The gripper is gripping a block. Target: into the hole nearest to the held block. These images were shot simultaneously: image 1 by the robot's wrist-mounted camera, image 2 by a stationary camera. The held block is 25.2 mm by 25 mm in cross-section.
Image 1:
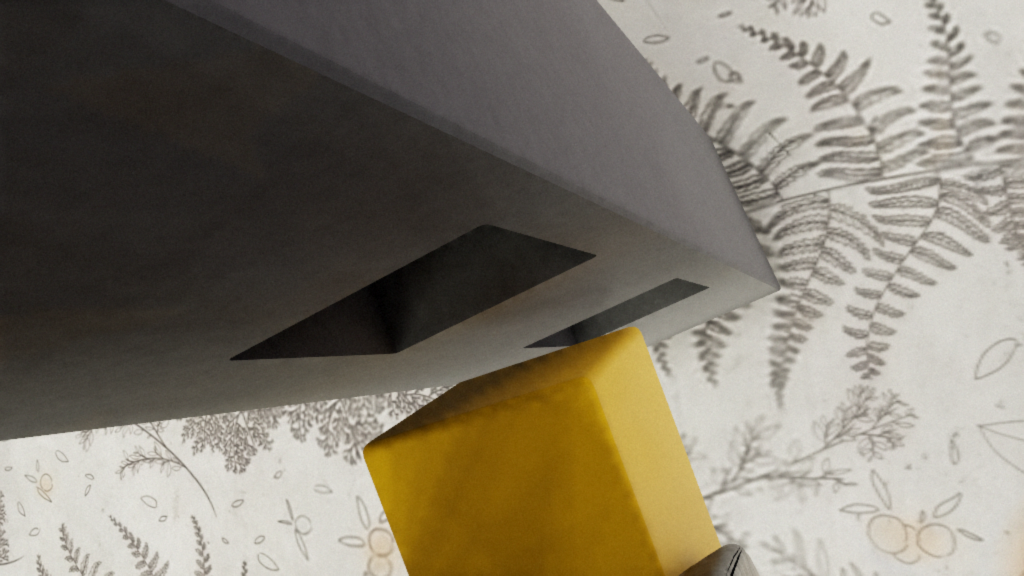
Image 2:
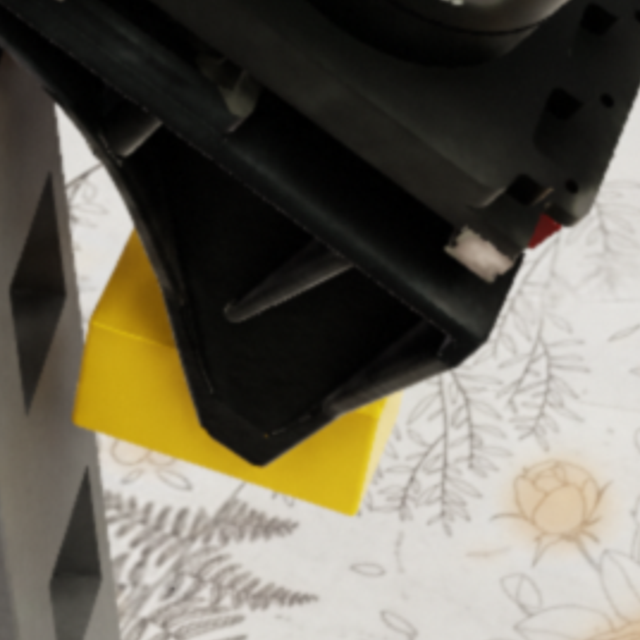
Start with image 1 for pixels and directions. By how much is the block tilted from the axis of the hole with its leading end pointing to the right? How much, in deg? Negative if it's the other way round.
0
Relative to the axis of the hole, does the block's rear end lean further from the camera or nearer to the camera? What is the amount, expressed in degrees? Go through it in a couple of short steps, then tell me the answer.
If it were straight, the block would be seen about 84° from end-on
It's seen about 97° from end-on
Its rear end leans 97 - 84 = 13° further from the camera, so its leading end points nearer to the camera
Answer: further, 13°
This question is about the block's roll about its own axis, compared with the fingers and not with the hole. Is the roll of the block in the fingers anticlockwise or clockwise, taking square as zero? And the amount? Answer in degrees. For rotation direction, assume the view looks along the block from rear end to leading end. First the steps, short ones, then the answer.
Across its leading end, its midline runs from [413, 410] to [617, 345]
Square in the fingers, that would run from [413, 410] to [616, 345]
So it's rolled about 1° clockwise
Answer: clockwise, 1°
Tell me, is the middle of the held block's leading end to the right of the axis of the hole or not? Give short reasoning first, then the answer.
Leading end at [509, 379], hole at [430, 302]
Gap along the axis ≈ 9.7 mm
Pushed straight in, it lands at [478, 297]
Its miss has a component of 47.0 px to the right
Scale that way ≈ 9.4 px/mm
Offset = 47.0 / 9.4 = 5.0 mm
Answer: yes
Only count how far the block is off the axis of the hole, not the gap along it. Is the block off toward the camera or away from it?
away
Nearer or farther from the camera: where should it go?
nearer
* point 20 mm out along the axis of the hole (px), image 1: [499, 490]
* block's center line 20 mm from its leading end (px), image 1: [575, 552]
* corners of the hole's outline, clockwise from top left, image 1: [225, 360], [484, 223], [598, 255], [396, 353]
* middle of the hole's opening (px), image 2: [38, 293]
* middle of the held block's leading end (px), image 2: [102, 321]
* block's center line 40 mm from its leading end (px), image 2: [332, 398]
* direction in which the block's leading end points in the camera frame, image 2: [-0.94, -0.31, 0.12]
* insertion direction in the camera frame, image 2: [-0.97, -0.10, 0.20]
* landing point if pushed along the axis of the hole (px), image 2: [45, 316]
